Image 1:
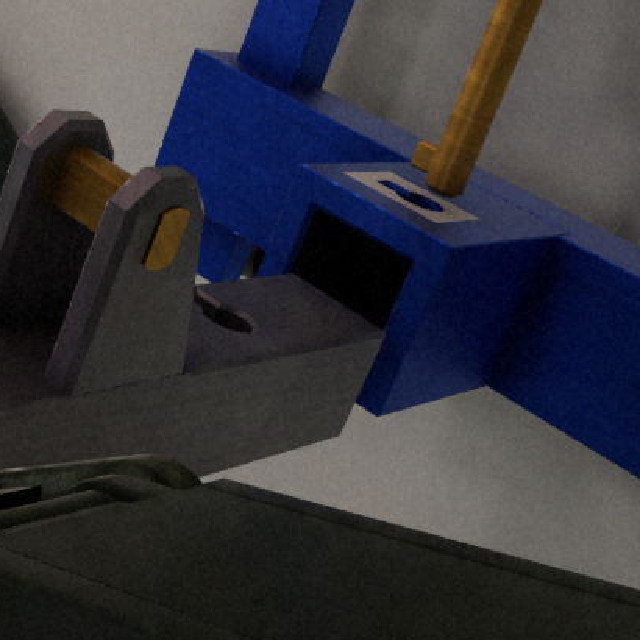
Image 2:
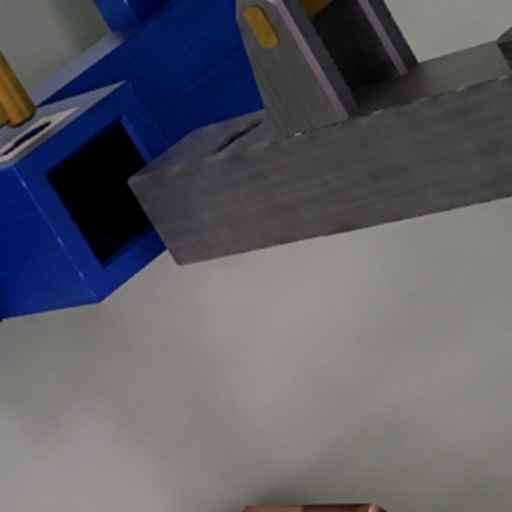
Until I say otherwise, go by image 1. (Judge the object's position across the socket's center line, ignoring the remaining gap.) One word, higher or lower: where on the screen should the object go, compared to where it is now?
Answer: higher
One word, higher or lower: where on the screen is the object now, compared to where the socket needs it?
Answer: lower
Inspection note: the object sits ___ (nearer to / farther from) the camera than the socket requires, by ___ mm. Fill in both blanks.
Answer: Nearer to, 1 mm
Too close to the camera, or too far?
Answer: Too close.
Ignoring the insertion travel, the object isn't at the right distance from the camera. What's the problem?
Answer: It's too close to the camera.
